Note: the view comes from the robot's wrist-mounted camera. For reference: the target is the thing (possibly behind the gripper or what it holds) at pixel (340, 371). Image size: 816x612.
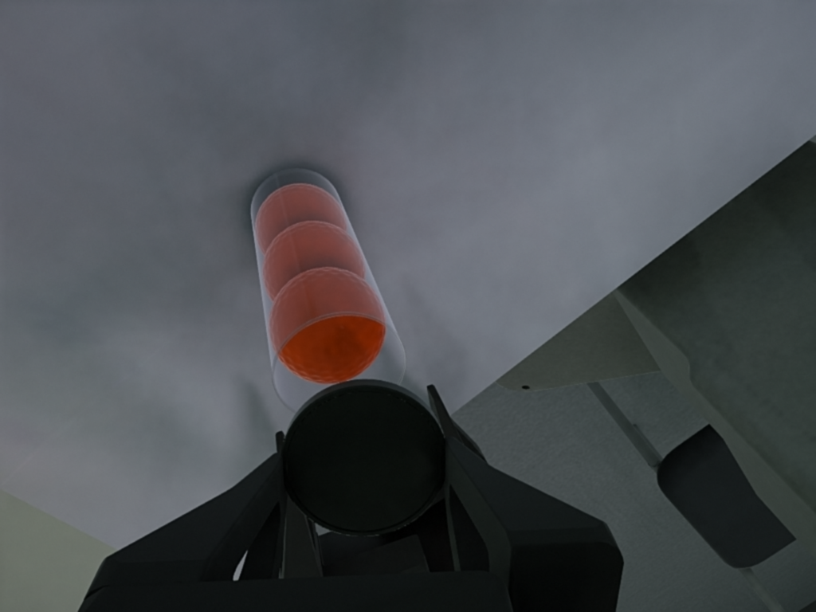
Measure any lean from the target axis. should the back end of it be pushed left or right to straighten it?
right
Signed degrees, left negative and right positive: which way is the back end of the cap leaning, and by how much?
-6.8°
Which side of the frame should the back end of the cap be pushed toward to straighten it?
Right
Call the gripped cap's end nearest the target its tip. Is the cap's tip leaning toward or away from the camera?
It's leaning away from the camera.
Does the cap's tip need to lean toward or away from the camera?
It needs to lean toward the camera.
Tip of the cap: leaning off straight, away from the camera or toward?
Away
